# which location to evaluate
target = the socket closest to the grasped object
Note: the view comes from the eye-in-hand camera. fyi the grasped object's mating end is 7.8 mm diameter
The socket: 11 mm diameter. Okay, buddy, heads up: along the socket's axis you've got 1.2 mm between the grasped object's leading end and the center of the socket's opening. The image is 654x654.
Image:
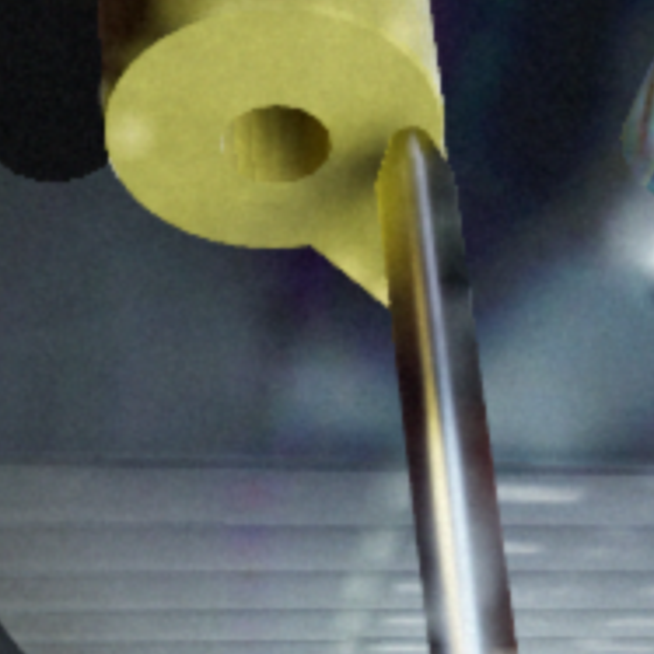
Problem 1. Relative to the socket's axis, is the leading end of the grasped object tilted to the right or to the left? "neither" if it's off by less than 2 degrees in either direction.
neither
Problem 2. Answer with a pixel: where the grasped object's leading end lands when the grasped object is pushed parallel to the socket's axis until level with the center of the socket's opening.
(408, 129)
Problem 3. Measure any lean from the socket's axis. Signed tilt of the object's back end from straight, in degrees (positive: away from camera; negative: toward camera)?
+5°
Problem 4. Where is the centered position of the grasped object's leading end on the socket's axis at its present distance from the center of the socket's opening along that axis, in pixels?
(277, 155)
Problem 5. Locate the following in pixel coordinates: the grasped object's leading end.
(409, 139)
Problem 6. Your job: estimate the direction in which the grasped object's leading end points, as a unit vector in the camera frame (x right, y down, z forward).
[-0.10, -0.97, 0.21]
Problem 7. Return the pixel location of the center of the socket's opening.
(276, 146)
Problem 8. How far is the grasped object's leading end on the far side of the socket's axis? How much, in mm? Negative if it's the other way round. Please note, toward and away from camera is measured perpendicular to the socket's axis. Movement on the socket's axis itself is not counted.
-0.5
